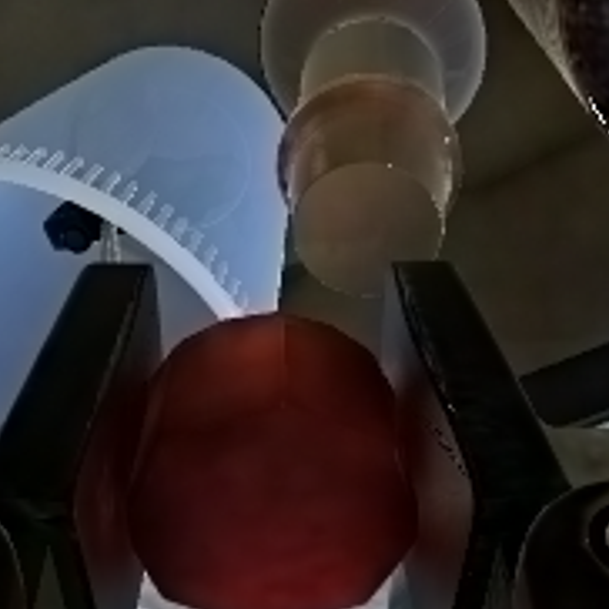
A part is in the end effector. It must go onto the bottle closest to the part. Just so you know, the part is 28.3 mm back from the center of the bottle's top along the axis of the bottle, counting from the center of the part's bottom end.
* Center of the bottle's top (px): [367, 232]
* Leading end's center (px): [269, 427]
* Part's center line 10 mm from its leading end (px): [270, 496]
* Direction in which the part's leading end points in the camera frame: [-0.01, -0.37, 0.93]
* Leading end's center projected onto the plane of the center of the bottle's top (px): [299, 276]
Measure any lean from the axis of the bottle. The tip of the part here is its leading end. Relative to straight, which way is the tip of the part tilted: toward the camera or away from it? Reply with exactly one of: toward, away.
away
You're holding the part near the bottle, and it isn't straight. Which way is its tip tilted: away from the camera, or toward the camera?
away
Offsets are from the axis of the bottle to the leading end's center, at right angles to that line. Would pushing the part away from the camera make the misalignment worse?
Yes
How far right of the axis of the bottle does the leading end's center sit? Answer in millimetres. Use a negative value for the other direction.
-7.5
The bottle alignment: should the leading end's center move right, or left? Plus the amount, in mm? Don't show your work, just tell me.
Right, 7.5 mm
